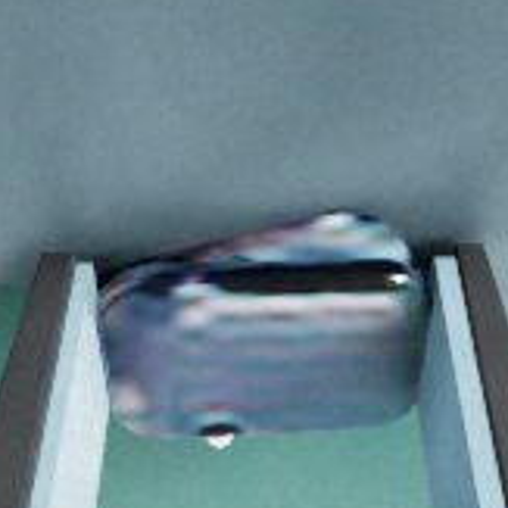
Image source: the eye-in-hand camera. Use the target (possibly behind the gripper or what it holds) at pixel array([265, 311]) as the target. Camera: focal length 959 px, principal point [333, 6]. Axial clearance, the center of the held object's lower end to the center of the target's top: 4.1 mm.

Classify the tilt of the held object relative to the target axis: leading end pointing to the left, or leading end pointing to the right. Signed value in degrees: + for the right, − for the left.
0.6

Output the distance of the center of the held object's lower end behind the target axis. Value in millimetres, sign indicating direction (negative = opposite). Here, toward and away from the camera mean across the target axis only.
0.2

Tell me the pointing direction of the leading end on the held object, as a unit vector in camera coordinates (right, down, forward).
[-0.07, -0.59, 0.81]

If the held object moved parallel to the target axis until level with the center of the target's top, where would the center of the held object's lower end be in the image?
[265, 312]

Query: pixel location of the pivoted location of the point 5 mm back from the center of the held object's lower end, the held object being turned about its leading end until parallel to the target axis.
[267, 373]

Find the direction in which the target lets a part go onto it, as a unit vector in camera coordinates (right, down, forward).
[-0.07, -0.73, 0.68]

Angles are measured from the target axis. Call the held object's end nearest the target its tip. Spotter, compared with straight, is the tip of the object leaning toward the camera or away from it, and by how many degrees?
Away from the camera, 11.1°

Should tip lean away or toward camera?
toward

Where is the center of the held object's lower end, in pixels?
[266, 339]

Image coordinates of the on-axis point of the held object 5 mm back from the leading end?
[266, 370]
